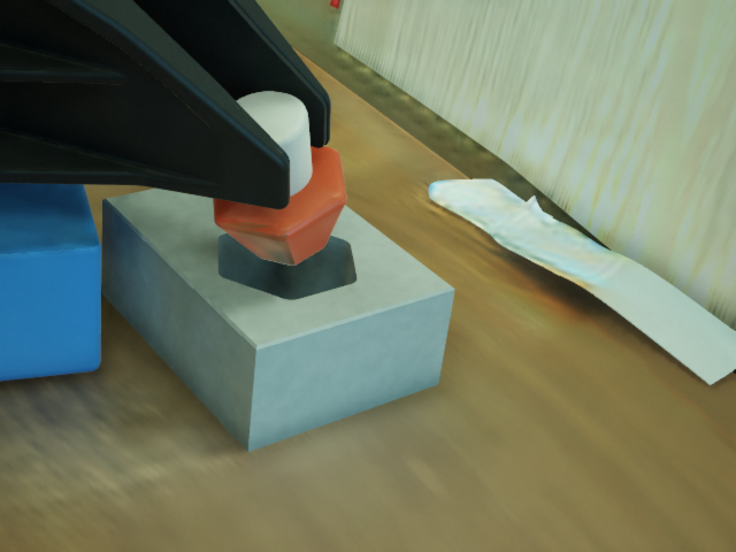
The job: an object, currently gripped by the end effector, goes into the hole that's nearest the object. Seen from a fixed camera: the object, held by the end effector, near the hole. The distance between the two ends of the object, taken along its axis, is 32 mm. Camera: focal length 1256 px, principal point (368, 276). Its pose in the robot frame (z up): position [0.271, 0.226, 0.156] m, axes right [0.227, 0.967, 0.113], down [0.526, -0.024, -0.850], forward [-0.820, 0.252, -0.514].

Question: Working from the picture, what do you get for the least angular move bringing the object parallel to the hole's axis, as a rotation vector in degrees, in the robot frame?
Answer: [-17, -12, 0]
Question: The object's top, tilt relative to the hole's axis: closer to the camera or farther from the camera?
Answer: Closer
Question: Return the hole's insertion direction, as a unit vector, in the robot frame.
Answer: [0.00, 0.00, -1.00]
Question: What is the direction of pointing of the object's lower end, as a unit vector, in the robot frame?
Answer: [-0.20, 0.29, -0.94]
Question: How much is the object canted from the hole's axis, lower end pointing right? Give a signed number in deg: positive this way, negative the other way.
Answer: 14
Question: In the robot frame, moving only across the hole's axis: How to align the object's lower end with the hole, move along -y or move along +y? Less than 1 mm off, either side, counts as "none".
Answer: none
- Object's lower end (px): (291, 240)
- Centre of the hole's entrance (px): (286, 258)
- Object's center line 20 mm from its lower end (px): (273, 166)
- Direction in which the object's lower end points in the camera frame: [0.13, 0.68, 0.72]
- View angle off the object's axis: 46 degrees
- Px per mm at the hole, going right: 4.9
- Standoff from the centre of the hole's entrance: 4.6 mm
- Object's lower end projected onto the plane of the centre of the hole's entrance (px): (289, 259)
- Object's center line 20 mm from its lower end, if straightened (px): (299, 151)
